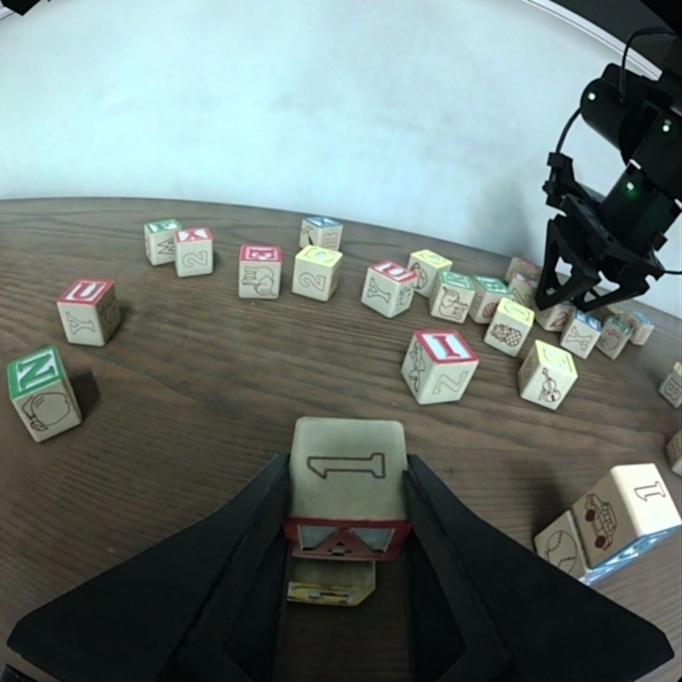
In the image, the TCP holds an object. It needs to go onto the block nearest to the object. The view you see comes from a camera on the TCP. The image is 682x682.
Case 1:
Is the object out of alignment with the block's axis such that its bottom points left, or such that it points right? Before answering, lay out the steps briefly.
Bottom at (344, 515)
30 mm back along its center line: (349, 464)
If it were straight, that would be at (365, 464)
The difference has a component of 14.7 px left
At about 4.08 px/mm, that's 14.7 / 4.08 = 3.6 mm
Its rear end leans asin(3.6 / 30) = 7° that way, so its bottom points right
Answer: Right
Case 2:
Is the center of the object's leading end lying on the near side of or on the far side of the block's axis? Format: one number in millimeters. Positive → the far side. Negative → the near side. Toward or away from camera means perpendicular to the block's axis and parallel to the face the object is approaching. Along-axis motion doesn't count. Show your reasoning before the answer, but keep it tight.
Bottom at (344, 515), block at (328, 539)
Gap along the axis ≈ 4.1 mm
Pushed straight on, it lands at (341, 520)
Its miss has a component of 22.3 px to the far side
Scale that way ≈ 2.79 px/mm
Offset = 22.3 / 2.79 = 8.0 mm
Answer: 8.0
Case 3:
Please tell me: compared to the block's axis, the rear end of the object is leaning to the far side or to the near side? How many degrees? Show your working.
Bottom at (344, 515)
30 mm back along its center line: (349, 464)
If it were straight, that would be at (365, 464)
The difference has a component of 5.5 px to the near side
At about 3.28 px/mm, that's 5.5 / 3.28 = 1.7 mm
Its rear end leans asin(1.7 / 30) = 3° that way, so its bottom points to the far side
Answer: Near side, 3 degrees
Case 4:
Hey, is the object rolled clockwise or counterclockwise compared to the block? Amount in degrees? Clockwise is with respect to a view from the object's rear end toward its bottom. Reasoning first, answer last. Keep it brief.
Across its bottom, its midline runs from (297, 512) to (390, 516)
Matched to the block, that would run from (297, 512) to (390, 516)
So it's rolled about 0°
Answer: 0 degrees
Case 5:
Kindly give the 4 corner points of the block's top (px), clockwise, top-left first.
(287, 491), (374, 502), (375, 588), (275, 579)
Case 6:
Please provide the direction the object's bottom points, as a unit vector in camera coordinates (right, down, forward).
[-0.04, 0.80, 0.60]
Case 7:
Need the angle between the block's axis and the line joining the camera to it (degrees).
23 degrees
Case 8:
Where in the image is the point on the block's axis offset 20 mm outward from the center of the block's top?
(339, 513)
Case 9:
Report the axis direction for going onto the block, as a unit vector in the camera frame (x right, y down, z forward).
[-0.17, 0.79, 0.58]
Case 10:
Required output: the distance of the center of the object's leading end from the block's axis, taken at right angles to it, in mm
8.1 mm
